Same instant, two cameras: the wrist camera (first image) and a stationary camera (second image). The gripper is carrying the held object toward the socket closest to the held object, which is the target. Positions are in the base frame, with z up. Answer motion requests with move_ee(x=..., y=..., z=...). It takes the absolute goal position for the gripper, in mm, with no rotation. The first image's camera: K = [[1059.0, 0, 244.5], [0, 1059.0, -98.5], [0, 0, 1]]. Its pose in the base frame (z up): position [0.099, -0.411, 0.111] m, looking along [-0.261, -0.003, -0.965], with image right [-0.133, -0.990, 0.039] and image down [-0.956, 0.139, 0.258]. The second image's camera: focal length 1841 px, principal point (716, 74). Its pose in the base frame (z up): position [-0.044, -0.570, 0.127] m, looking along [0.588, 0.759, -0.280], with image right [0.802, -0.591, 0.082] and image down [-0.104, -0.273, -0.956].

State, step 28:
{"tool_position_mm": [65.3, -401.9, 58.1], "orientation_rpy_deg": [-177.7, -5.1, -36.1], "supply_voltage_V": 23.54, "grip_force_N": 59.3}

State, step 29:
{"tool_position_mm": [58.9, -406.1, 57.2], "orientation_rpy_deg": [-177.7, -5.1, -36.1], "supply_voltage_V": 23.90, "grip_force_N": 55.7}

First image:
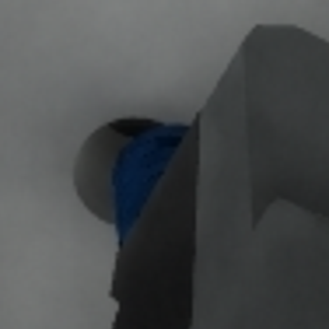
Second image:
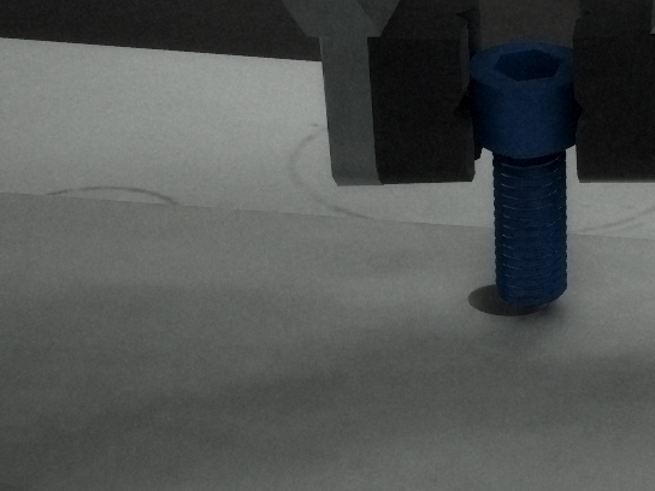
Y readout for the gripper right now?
-406.1

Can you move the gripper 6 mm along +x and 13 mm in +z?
move_ee(x=64.9, y=-406.1, z=70.2)
